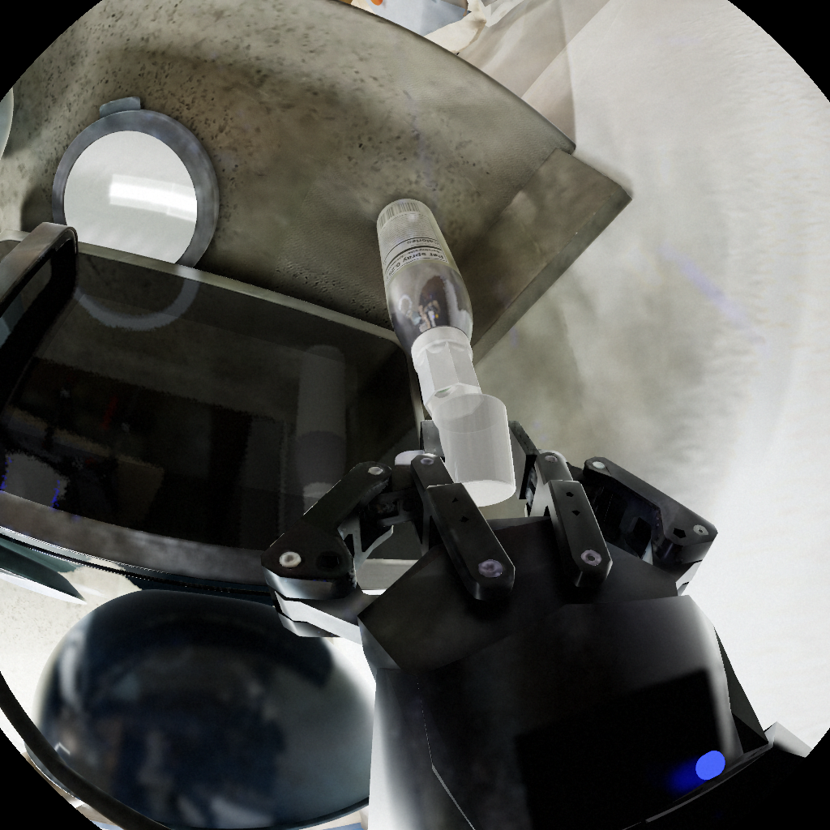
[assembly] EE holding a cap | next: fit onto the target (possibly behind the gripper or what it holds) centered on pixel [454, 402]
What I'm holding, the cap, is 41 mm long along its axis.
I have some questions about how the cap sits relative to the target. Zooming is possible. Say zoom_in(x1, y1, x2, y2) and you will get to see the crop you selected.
zoom_in(390, 330, 560, 500)
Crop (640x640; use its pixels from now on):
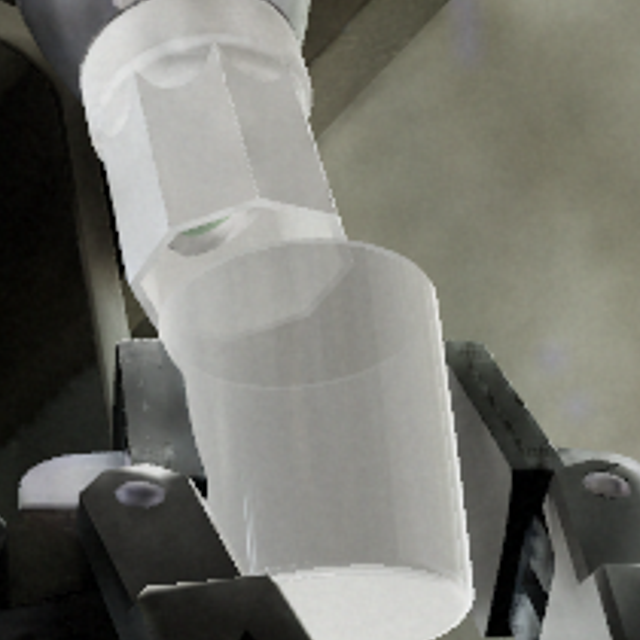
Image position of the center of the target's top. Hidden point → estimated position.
(242, 274)
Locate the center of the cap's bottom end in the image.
(297, 320)
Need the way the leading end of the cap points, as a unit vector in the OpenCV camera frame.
[-0.02, -0.84, 0.54]
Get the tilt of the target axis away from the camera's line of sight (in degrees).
54°
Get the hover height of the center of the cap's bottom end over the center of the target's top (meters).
0.0078 m
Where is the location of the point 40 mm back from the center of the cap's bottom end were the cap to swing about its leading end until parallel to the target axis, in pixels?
(373, 606)
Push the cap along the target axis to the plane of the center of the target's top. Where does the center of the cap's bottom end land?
(284, 272)
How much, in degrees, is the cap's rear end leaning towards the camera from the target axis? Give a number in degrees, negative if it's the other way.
-1
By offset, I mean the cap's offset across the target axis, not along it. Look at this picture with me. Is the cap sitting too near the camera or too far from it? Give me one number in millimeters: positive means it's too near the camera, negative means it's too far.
-2.1 mm
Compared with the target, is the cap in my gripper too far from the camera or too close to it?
It's too far from the camera.
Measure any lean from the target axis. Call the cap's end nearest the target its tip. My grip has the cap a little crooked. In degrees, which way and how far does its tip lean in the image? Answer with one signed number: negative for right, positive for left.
-7°
